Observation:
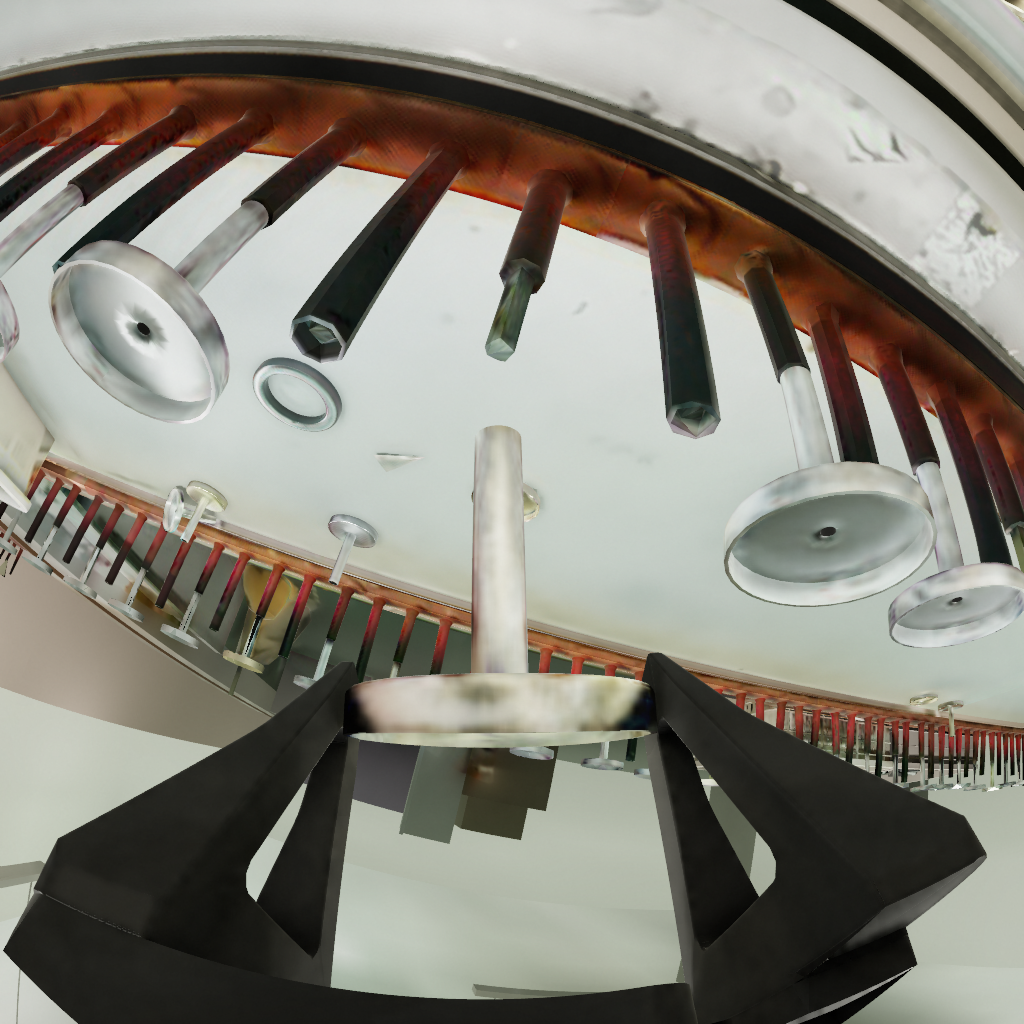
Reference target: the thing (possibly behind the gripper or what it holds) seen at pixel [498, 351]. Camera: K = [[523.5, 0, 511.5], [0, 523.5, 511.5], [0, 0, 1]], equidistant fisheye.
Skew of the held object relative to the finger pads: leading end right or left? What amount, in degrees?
0 deg
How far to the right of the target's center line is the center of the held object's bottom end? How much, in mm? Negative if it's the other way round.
7.2
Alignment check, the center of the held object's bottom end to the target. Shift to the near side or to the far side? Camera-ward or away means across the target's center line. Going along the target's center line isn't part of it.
Near side
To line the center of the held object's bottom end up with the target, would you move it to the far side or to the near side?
Near side
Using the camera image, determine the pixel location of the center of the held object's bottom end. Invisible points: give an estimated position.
[498, 439]
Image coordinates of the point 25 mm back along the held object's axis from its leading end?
[498, 523]
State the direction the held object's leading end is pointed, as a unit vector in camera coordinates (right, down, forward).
[-0.02, -0.88, 0.47]
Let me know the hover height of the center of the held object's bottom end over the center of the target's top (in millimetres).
27.3
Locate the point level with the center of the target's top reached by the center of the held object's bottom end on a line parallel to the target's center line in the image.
[518, 370]
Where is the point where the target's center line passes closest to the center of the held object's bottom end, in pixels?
[475, 419]
